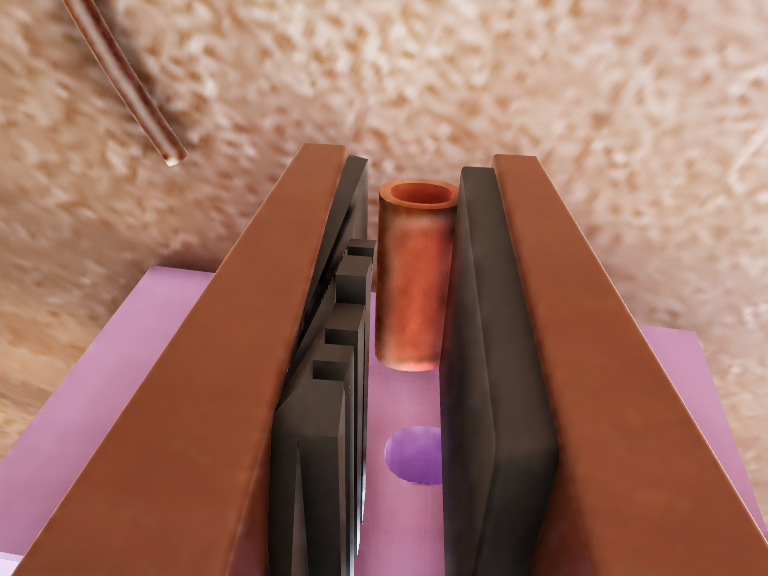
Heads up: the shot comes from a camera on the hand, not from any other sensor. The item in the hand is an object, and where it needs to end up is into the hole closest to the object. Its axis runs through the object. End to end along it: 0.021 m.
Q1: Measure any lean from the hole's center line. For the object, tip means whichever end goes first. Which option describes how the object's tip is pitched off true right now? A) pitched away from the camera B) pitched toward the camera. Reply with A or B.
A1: B
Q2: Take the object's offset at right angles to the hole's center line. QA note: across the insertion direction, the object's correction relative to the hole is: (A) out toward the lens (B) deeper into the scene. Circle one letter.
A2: A
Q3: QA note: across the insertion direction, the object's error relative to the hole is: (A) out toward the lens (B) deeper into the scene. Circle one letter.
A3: B
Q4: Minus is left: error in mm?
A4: -3.1 mm
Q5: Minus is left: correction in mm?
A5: 3.1 mm
